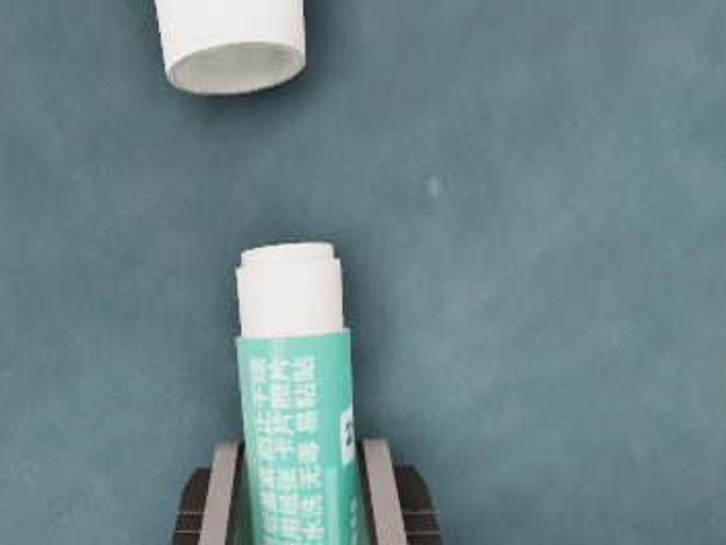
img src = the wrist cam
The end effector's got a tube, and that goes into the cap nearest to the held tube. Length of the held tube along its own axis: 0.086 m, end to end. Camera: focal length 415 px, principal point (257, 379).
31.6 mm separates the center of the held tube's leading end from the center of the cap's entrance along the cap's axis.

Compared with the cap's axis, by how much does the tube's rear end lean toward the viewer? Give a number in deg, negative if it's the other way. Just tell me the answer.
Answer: +9
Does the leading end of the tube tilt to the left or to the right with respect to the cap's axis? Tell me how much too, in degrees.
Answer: 1° right
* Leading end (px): (286, 249)
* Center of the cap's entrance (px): (236, 72)
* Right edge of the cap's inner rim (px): (296, 64)
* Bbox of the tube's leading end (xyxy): [241, 242, 332, 256]
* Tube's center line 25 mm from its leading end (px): (294, 369)
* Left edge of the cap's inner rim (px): (177, 80)
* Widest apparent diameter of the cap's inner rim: 120 px
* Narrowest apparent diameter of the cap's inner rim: 43 px
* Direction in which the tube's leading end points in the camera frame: [-0.08, -0.98, -0.18]
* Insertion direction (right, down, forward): [-0.10, -0.94, -0.34]
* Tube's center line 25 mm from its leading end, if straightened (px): (295, 365)
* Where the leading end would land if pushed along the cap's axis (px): (272, 67)
